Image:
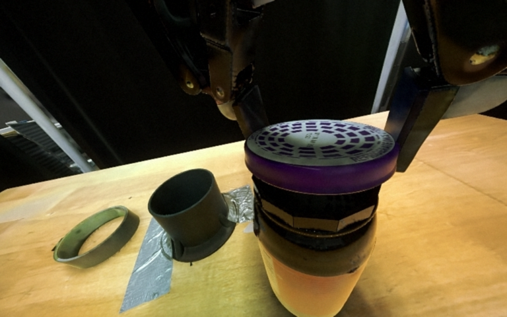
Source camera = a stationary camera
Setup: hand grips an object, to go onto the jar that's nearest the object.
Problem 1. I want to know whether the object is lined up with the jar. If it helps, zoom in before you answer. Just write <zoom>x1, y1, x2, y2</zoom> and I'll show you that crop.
<zoom>210, 67, 460, 317</zoom>
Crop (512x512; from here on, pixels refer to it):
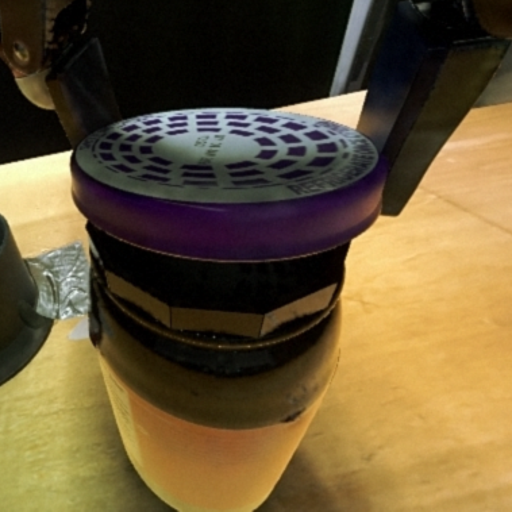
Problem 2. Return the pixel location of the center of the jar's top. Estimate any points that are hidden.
[202, 207]
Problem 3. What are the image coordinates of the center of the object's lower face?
[202, 175]
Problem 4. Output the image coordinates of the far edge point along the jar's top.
[204, 150]
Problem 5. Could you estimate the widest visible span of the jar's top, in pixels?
267 px
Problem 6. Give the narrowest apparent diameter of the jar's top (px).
159 px
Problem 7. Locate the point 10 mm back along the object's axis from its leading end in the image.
[204, 137]
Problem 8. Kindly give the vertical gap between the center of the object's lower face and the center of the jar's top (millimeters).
7 mm
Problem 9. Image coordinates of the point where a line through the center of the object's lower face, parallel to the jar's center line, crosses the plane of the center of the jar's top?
[201, 196]
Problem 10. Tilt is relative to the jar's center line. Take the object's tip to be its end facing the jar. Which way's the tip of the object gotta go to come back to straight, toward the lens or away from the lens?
Away
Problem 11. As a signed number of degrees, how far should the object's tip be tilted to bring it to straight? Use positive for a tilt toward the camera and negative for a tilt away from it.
-8°
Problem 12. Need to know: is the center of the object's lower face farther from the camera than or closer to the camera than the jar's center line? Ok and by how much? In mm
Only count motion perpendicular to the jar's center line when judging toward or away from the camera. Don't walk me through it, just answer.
farther, 4 mm
